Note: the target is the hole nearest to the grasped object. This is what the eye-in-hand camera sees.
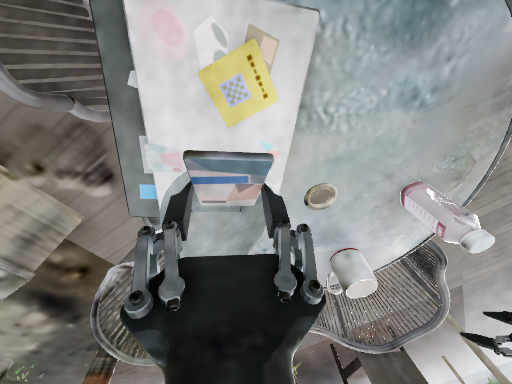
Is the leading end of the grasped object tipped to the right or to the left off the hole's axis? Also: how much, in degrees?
Left, 1°

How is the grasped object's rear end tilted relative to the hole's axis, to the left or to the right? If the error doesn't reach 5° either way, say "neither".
neither

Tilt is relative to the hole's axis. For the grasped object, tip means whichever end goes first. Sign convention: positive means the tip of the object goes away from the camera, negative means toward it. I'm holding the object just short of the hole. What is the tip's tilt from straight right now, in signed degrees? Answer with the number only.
2

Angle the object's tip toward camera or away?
toward
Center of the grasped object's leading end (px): [227, 203]
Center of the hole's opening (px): [215, 208]
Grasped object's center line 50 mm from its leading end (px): [228, 187]
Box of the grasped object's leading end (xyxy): [200, 200, 253, 206]
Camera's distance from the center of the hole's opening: 26.3 cm

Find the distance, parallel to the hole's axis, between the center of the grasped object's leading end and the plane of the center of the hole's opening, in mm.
Unclear at this size: roughly 6 to 33 mm. A closer look would settle it.
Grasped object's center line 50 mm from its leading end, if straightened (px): [227, 185]
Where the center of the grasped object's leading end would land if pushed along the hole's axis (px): [227, 209]
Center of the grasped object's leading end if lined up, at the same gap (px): [214, 202]
